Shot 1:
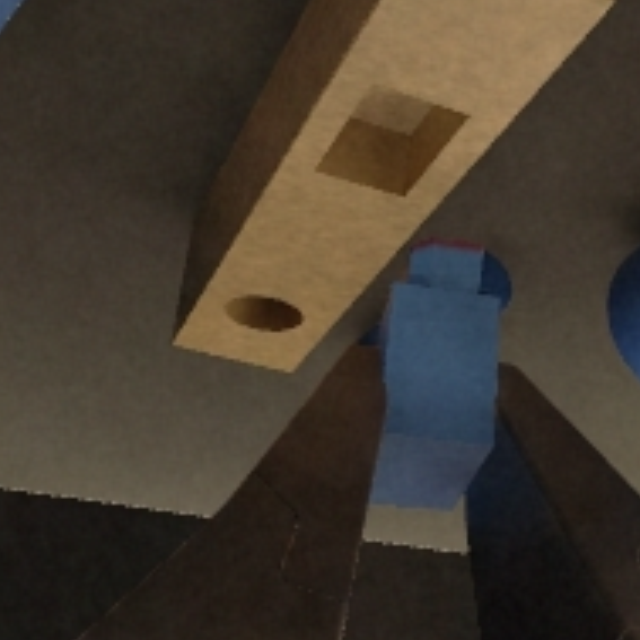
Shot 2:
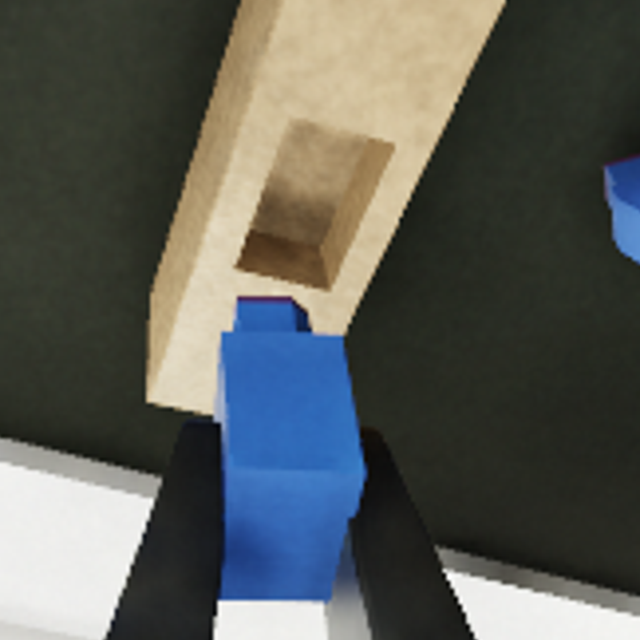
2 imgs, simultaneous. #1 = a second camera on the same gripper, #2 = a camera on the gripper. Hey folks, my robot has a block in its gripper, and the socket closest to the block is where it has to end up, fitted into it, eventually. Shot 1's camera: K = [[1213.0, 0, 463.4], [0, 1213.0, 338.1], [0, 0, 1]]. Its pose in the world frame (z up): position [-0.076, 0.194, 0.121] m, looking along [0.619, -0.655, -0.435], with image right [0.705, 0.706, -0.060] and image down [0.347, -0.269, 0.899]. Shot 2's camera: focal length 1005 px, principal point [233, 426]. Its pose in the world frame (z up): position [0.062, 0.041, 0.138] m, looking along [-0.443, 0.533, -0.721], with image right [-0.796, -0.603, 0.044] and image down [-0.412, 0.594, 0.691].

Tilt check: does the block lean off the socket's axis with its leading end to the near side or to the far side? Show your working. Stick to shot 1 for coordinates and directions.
Leading end at [435, 275]
20 mm back along its center line: [424, 421]
If it were straight, that would be at [423, 424]
The difference has a component of 3.5 px to the near side
At about 3.18 px/mm, that's 3.5 / 3.18 = 1.1 mm
Its rear end leans asin(1.1 / 20) = 3° that way, so its leading end points to the far side
Answer: Far side

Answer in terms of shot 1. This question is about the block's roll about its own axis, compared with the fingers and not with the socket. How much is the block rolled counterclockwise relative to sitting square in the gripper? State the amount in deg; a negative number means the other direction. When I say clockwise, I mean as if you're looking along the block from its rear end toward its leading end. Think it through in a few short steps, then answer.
Across its leading end, its midline runs from [402, 270] to [468, 280]
Square in the fingers, that would run from [402, 270] to [468, 280]
So it's rolled about 0°
Answer: 0

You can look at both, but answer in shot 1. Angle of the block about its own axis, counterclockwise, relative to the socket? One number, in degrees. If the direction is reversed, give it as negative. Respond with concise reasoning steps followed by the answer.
Across its leading end, its midline runs from [402, 270] to [468, 280]
Matched to the socket, that would run from [404, 266] to [465, 284]
So it's rolled about 13° counterclockwise
Answer: 13

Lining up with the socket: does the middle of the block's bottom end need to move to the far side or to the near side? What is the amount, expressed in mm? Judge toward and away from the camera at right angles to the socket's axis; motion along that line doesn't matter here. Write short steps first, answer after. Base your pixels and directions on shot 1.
Shot 1: leading end at [435, 275], socket at [389, 144]
Shot 2: leading end at [265, 353], socket at [311, 210]
Let g be the gap along the axis, d the offset away from shot 1's camera, and s the offset to the right in shot 1
s ≈ 7.5 mm
In shot 1 it looks 15.3 mm out along the axis: 0.82 g + 0.57 d - 0.02 s = 15.3
In shot 2 it looks 14.7 mm out along the axis: 0.53 g - 0.83 d - 0.14 s = 14.7
Solving: g = 22.2 mm, d = -4.8 mm
Answer: 4.8 mm to the far side

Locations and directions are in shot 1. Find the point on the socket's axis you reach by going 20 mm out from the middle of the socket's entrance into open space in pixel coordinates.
[375, 273]

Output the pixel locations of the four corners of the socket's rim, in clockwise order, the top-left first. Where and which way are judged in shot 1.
[372, 82], [471, 115], [404, 197], [313, 171]

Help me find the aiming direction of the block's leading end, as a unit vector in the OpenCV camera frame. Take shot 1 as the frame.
[0.05, -0.87, 0.48]

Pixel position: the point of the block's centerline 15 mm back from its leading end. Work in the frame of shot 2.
[274, 450]

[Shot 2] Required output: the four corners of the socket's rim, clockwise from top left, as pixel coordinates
[290, 115], [397, 144], [330, 292], [233, 269]

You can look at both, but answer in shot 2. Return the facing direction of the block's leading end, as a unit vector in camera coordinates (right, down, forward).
[-0.04, -0.73, 0.68]

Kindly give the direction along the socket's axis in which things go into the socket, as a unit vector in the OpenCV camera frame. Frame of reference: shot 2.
[-0.04, -0.69, 0.72]

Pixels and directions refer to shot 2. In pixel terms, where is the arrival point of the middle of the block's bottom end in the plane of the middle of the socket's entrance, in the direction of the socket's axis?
[254, 245]

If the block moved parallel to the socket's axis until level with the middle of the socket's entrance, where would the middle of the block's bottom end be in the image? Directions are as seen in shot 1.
[447, 129]
